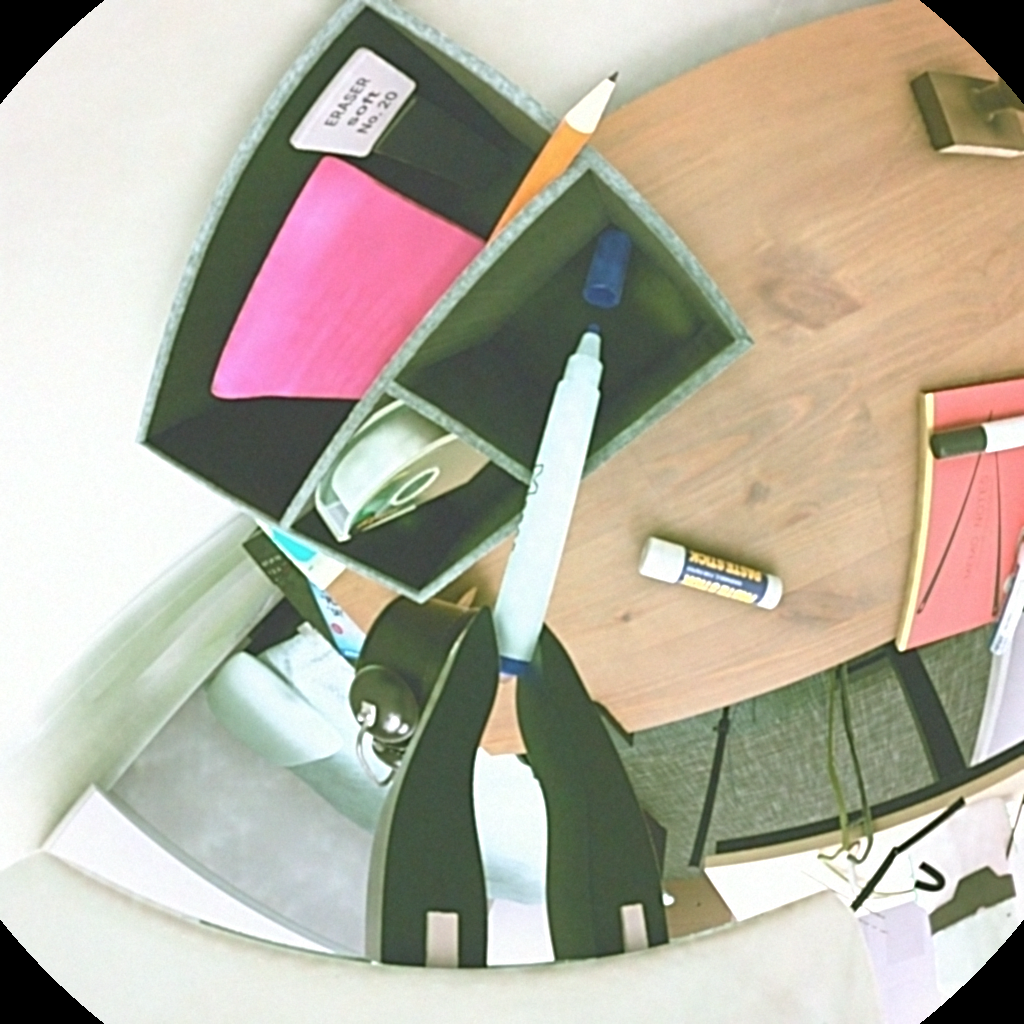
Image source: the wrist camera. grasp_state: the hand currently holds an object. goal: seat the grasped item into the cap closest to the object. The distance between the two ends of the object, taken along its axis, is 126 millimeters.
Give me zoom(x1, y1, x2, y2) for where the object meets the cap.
zoom(520, 230, 670, 380)
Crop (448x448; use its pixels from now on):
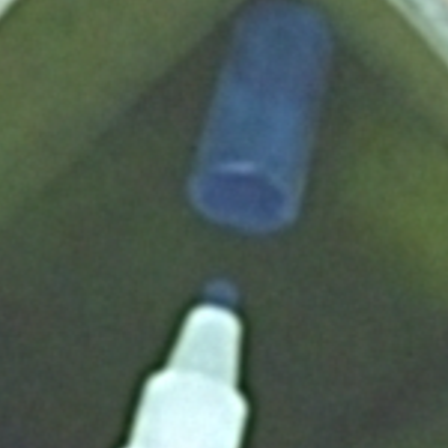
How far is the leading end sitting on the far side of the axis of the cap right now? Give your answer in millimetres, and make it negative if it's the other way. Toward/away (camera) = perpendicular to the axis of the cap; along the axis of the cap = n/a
-5.3
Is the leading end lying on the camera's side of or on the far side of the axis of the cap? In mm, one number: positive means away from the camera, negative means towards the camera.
-5.3
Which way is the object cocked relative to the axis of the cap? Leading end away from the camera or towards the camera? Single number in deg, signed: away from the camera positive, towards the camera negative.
3
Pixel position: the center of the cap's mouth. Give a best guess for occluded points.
(242, 199)
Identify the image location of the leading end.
(223, 286)
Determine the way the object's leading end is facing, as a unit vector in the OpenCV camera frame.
[0.27, -0.94, 0.20]
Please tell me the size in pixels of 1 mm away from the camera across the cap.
4.3
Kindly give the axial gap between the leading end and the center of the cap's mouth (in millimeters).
18.7
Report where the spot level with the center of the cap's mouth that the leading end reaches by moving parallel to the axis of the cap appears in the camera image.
(251, 177)
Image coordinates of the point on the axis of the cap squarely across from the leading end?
(214, 307)
